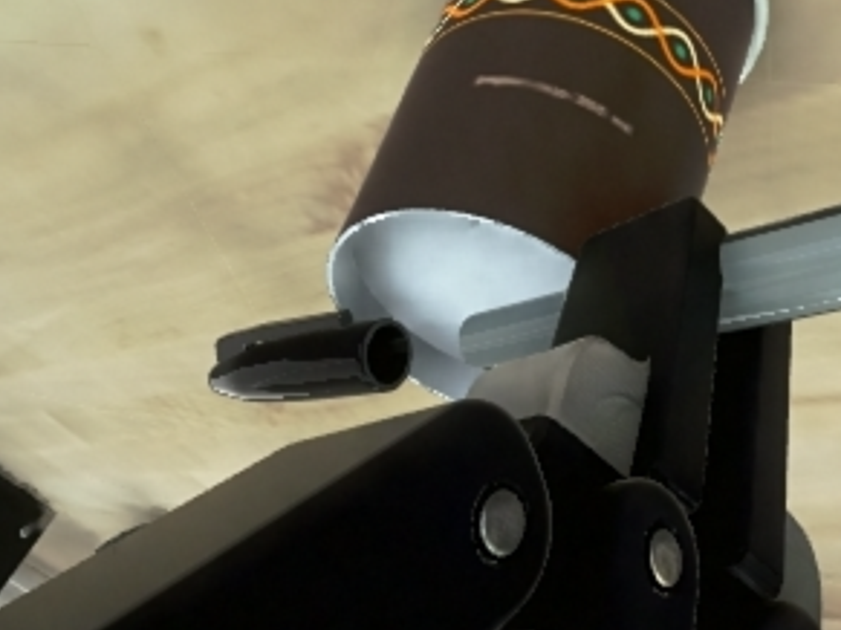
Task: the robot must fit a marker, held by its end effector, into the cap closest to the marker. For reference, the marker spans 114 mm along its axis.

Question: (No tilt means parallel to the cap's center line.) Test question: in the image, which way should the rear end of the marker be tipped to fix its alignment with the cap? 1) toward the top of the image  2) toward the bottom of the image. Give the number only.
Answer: 2
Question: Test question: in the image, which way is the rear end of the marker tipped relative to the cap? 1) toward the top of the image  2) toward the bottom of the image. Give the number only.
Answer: 1
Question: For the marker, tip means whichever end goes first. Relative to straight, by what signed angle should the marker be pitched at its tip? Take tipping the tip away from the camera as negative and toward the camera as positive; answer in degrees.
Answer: +10°
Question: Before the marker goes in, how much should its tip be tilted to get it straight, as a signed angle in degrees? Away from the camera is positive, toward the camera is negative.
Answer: -10°
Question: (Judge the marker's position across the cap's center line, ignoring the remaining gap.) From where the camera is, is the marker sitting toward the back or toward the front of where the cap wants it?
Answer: back
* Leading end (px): [478, 340]
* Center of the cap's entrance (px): [388, 354]
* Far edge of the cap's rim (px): [408, 351]
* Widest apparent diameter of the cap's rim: 60 px
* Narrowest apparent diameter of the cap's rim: 41 px
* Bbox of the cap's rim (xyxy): [367, 324, 408, 384]
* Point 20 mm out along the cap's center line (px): [471, 342]
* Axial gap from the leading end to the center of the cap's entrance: 0.0197 m
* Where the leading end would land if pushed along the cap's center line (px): [397, 352]
